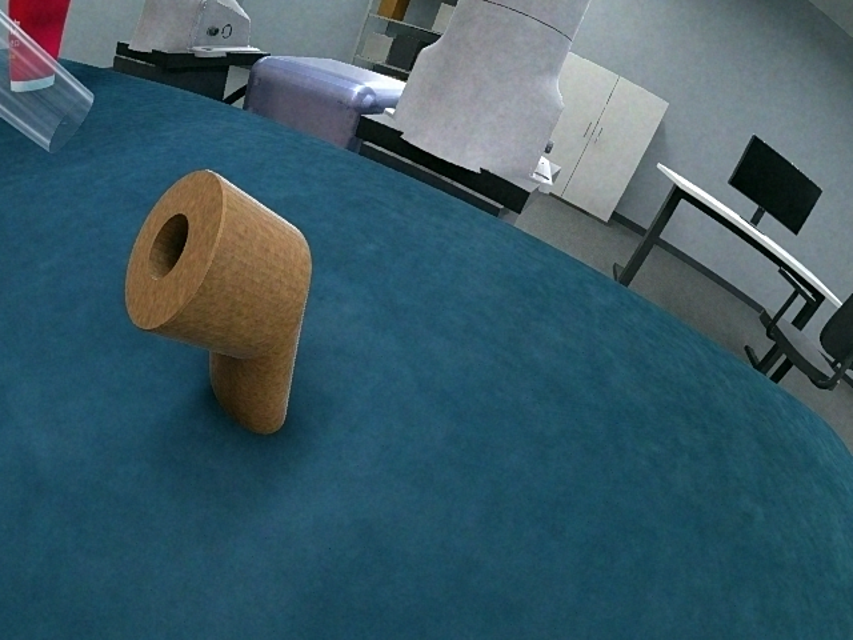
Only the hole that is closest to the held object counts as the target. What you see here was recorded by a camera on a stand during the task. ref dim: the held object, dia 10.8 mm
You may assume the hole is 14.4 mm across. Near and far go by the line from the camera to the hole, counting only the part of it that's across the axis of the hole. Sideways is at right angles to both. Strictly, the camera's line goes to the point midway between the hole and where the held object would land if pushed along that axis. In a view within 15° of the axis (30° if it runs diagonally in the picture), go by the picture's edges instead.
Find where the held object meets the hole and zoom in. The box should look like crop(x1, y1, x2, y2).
crop(0, 0, 400, 400)
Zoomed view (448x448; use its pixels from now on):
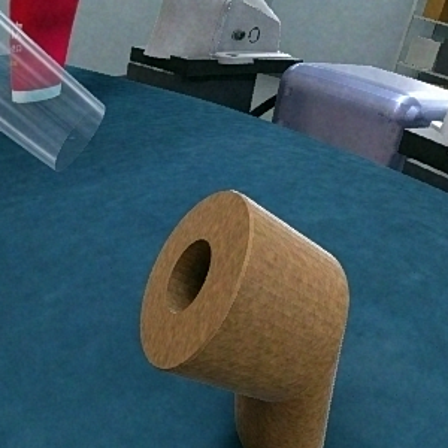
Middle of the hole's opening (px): (187, 275)
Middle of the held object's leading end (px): (78, 137)
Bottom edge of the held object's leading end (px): (56, 171)
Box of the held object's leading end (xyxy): [54, 104, 105, 171]
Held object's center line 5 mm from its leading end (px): (54, 117)
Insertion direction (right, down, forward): [0.39, 0.26, 0.88]
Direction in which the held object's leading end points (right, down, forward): [0.21, 0.27, 0.94]
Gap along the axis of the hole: 31.8 mm
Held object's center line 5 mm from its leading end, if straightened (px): (51, 120)
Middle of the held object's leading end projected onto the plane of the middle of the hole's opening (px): (235, 232)
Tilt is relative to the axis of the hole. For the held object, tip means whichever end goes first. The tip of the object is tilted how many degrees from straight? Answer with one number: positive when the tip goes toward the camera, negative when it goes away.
-10°
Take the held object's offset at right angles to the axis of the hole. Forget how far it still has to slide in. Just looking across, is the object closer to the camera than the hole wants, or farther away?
closer
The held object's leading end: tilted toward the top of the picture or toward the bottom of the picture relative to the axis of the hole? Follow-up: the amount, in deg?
Down, 5°
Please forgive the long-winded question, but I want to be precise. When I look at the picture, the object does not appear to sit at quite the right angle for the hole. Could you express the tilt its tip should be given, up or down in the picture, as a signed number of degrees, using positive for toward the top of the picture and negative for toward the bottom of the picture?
+5°
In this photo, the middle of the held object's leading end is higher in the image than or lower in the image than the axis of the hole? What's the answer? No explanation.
Higher
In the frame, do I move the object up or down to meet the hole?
down
